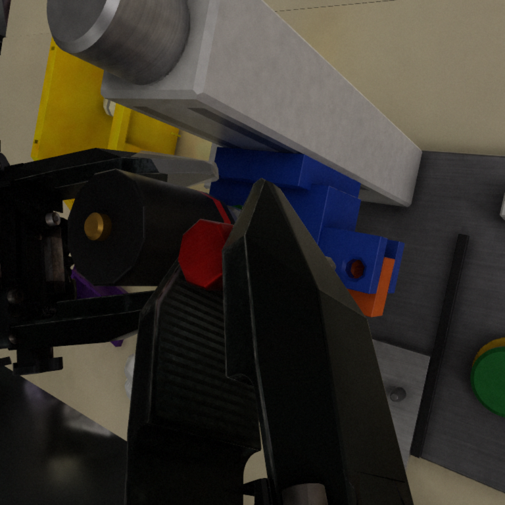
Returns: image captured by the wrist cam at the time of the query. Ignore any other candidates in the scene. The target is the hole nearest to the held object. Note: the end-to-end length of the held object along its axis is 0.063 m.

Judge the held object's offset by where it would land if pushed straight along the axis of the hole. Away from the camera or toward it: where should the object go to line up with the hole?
Away from it

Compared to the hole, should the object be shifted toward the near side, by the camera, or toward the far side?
Toward the far side, 4.3 mm.

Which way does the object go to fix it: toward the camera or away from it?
Away from the camera, 4.3 mm.

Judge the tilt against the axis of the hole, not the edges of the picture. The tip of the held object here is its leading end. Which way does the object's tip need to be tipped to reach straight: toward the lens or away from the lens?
Away from the lens, by 3°.

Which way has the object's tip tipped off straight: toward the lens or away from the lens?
Toward the lens, by 3°.

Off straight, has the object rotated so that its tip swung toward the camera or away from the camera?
Toward the camera
